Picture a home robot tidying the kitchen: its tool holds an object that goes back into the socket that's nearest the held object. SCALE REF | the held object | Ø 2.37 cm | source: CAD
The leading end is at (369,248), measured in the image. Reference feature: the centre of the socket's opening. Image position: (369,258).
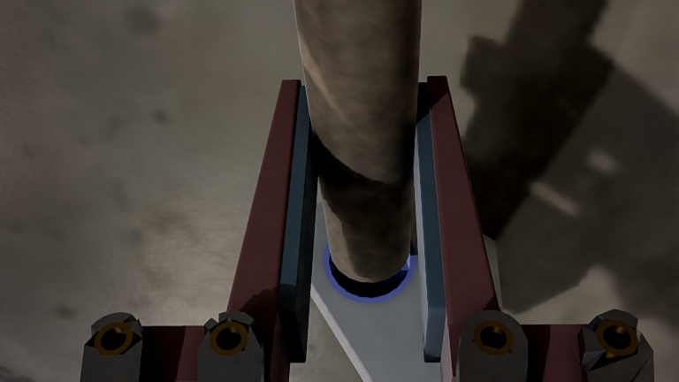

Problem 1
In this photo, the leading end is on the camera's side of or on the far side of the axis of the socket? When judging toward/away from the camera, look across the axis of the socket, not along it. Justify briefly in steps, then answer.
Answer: Leading end at (369,248), socket at (369,258)
Gap along the axis ≈ 13.2 mm
Pushed straight in, it lands at (371,263)
Its miss has a component of 5.3 px towards the camera
Scale that way ≈ 3.0 px/mm
Offset = 5.3 / 3.0 = 1.8 mm
Answer: camera's side
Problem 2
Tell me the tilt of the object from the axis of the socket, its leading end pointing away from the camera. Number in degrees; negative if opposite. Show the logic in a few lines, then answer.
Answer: Leading end at (369,248)
50 mm back along its center line: (365,152)
If it were straight, that would be at (362,170)
The difference has a component of 18.7 px away from the camera
At about 3.77 px/mm, that's 18.7 / 3.77 = 5.0 mm
Its tail end leans asin(5.0 / 50) = 6° that way, so its leading end points towards the camera
Answer: -6
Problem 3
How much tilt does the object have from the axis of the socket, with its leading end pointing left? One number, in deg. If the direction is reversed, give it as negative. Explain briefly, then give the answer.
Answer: Leading end at (369,248)
50 mm back along its center line: (365,152)
If it were straight, that would be at (362,170)
The difference has a component of 5.0 px right
At about 4.29 px/mm, that's 5.0 / 4.29 = 1.2 mm
Its tail end leans asin(1.2 / 50) = 1° that way, so its leading end points left
Answer: 1
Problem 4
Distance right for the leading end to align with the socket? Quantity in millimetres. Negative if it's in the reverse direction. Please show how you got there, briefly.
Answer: Leading end at (369,248), socket at (369,258)
Gap along the axis ≈ 13.2 mm
Pushed straight in, it lands at (371,263)
Its miss has a component of 1.5 px right
Scale that way ≈ 3.17 px/mm
Offset = 1.5 / 3.17 = 0.5 mm
Answer: -0.5
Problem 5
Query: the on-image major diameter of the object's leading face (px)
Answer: 78
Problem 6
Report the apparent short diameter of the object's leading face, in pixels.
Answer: 69
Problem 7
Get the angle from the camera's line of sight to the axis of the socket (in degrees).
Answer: 20
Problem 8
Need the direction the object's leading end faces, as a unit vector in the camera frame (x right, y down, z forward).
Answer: [0.06, 0.52, 0.85]
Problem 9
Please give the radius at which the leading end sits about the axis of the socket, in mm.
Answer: 1.8
